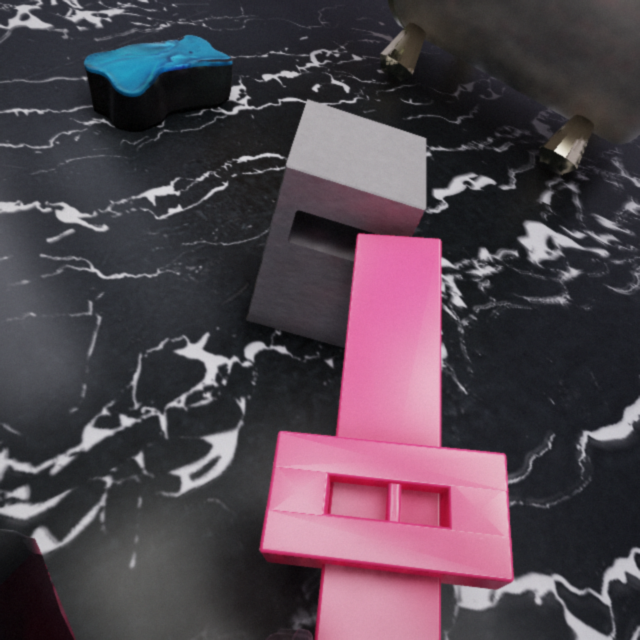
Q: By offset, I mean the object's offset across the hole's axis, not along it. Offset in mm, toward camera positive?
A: 3.9 mm
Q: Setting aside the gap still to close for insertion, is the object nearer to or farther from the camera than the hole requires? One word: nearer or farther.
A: nearer
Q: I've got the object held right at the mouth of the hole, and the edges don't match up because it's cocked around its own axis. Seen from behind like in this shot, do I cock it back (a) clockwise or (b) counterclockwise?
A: a
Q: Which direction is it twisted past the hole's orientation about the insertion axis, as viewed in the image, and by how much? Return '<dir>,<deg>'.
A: counterclockwise,16
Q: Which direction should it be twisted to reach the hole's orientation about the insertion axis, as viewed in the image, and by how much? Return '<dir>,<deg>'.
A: clockwise,16
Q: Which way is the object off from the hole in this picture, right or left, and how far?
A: Right, 18.9 mm
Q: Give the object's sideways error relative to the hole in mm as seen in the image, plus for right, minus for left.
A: +18.9 mm
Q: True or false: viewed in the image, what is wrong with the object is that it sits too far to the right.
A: True
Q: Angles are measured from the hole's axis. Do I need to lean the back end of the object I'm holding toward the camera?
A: Yes.
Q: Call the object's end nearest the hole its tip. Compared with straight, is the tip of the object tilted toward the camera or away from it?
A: The tip is tilted 12° toward the camera.
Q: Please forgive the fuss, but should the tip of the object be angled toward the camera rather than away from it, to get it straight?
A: No
